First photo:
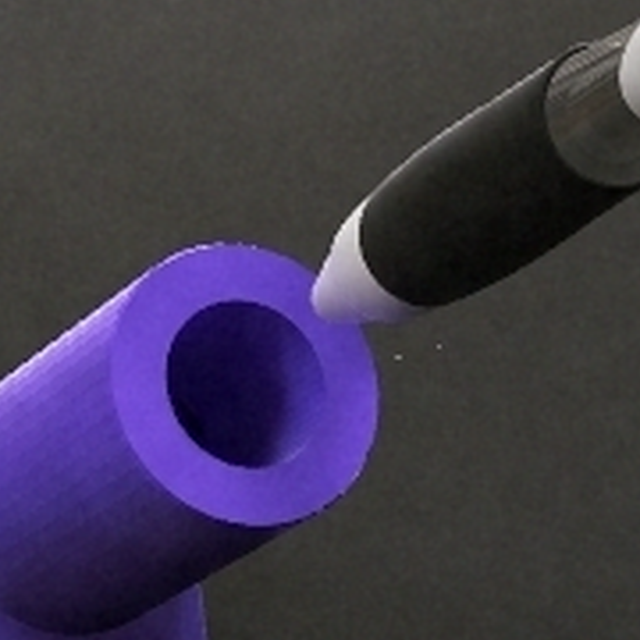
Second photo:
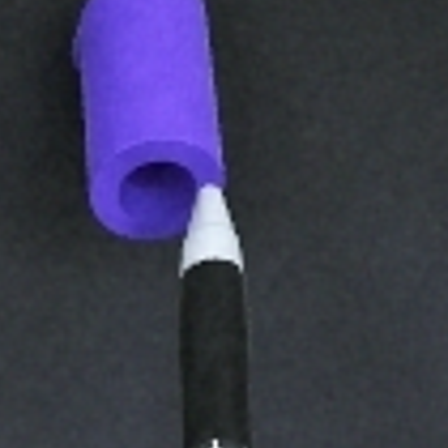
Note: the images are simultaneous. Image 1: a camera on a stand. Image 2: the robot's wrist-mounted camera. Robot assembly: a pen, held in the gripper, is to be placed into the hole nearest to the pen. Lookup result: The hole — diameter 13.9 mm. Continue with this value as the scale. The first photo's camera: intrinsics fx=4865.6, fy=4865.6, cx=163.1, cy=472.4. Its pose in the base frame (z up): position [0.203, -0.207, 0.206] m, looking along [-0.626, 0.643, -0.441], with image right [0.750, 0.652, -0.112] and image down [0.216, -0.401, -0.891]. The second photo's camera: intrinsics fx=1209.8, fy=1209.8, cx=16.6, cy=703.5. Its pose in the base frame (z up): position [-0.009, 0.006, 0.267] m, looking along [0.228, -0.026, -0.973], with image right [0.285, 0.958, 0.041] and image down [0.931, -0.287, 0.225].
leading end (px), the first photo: (333, 299)
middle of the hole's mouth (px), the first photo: (246, 383)
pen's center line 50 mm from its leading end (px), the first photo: (591, 128)
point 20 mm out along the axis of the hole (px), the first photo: (348, 316)
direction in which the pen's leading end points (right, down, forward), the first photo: [-0.33, 0.21, 0.92]
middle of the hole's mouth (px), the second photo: (156, 191)
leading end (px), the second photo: (209, 192)
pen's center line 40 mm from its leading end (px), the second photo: (215, 387)
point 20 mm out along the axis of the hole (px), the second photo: (164, 283)
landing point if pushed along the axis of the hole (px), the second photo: (207, 176)
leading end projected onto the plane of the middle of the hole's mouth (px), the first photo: (315, 311)

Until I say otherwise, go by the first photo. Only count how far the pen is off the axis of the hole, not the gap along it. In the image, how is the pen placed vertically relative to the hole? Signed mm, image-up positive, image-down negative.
+6.7 mm

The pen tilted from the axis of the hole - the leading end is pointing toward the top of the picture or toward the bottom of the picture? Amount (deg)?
up, 2.1°

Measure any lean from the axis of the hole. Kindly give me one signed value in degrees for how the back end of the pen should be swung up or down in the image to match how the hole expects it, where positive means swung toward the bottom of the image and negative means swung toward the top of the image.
-2.1°

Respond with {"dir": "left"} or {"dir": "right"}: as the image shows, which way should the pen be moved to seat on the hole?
{"dir": "left"}

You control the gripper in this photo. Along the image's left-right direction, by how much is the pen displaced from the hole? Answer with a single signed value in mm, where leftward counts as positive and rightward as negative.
-6.1 mm

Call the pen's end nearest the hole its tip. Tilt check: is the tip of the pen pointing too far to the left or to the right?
right

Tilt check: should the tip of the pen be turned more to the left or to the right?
left
